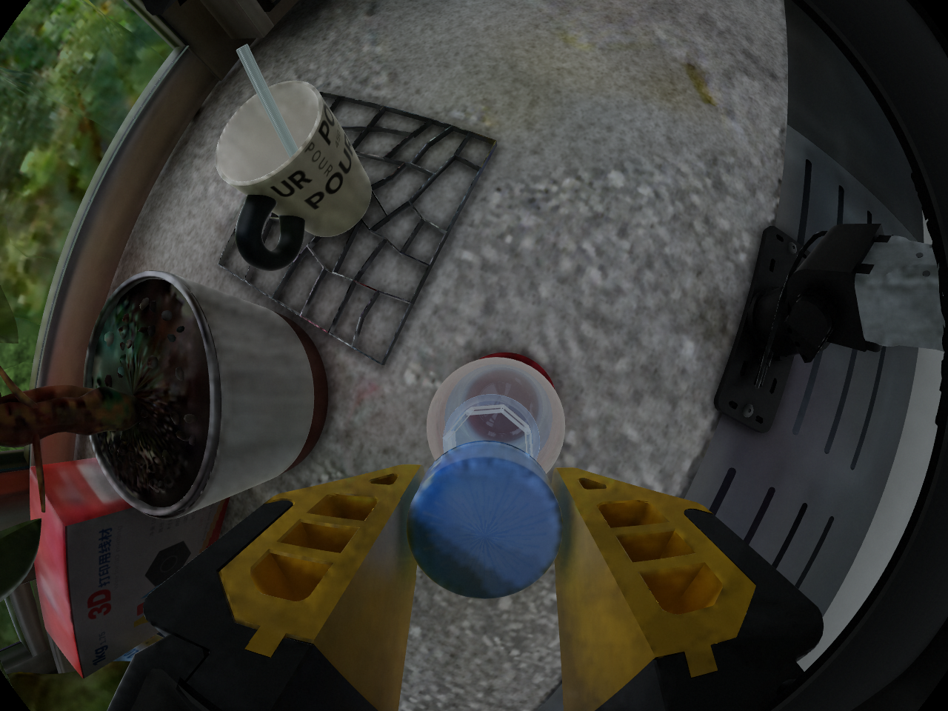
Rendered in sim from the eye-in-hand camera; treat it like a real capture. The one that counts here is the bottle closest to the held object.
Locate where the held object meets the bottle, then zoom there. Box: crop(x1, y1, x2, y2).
crop(360, 390, 590, 620)
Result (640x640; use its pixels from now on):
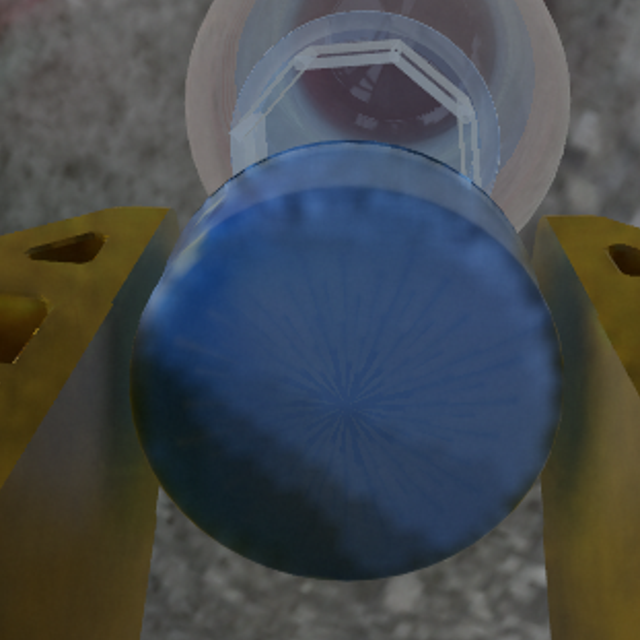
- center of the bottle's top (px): [355, 176]
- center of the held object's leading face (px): [349, 320]
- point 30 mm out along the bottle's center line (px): [332, 248]
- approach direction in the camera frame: [0.09, 0.07, 0.99]
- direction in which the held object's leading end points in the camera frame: [0.04, 0.06, 1.00]
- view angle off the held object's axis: 19°

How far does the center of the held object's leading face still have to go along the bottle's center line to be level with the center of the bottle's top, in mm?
Hard to tell from nearly end-on: probably 9 to 22 mm. A side view would settle it.
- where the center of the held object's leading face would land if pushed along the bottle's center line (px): [360, 266]

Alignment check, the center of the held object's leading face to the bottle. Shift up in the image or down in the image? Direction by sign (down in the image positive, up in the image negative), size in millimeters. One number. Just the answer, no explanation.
-9

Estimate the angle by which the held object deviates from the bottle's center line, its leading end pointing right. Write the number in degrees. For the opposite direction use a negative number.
-3

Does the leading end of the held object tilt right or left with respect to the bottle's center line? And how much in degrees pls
3° left

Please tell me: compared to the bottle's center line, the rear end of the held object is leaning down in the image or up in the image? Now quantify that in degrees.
1° down

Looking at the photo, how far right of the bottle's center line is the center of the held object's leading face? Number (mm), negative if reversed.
1
